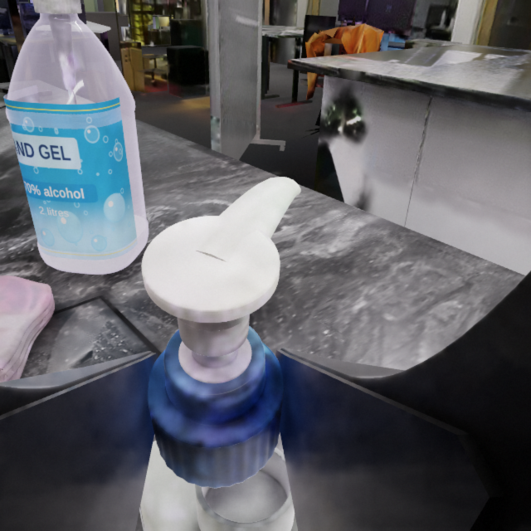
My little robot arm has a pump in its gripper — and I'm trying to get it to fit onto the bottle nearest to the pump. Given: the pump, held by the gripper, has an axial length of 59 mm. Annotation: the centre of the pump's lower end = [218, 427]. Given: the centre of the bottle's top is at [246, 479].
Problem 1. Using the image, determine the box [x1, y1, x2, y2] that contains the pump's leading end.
[156, 375, 279, 489]

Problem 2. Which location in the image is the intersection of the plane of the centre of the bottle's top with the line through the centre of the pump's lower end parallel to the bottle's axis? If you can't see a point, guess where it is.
[220, 469]

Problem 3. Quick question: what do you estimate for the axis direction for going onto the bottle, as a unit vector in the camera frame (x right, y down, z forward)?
[-0.03, 0.87, 0.50]

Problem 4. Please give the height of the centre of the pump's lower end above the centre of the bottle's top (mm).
15.9 mm

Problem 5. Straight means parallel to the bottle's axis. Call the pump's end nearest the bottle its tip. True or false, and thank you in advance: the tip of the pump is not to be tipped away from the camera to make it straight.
True

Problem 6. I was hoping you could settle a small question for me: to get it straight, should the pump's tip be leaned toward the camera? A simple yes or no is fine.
Yes

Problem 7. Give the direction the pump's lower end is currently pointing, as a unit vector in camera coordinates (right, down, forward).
[-0.05, 0.72, 0.69]

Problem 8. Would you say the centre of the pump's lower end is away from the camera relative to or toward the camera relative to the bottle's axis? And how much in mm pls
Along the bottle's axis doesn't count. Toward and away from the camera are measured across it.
Away, 3.2 mm

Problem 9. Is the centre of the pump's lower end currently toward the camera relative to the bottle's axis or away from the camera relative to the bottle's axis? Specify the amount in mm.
Away, 3.2 mm

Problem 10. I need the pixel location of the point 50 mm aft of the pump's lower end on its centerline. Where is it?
[213, 287]

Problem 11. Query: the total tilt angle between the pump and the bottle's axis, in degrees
14°

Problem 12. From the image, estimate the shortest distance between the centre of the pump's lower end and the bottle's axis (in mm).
7.5 mm
